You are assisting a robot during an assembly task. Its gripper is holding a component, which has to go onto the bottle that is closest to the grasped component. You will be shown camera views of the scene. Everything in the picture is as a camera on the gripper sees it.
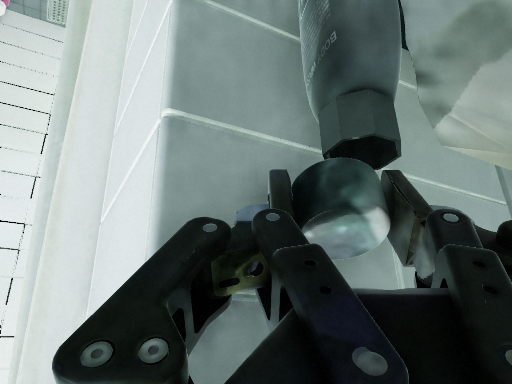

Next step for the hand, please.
Swing the component's tail end 4 deg left and 16 deg farther from the camera, pivoting on its leading end. Shift the component 12.8 mm right and 6.8 mm closer to the camera. Then push it straight on.
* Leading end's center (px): (333, 187)
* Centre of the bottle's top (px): (362, 155)
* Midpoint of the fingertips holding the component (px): (332, 189)
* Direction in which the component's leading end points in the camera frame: [-0.01, -0.75, 0.66]
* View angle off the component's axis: 49 deg
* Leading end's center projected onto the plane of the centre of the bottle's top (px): (331, 168)
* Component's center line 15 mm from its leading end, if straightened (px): (337, 222)
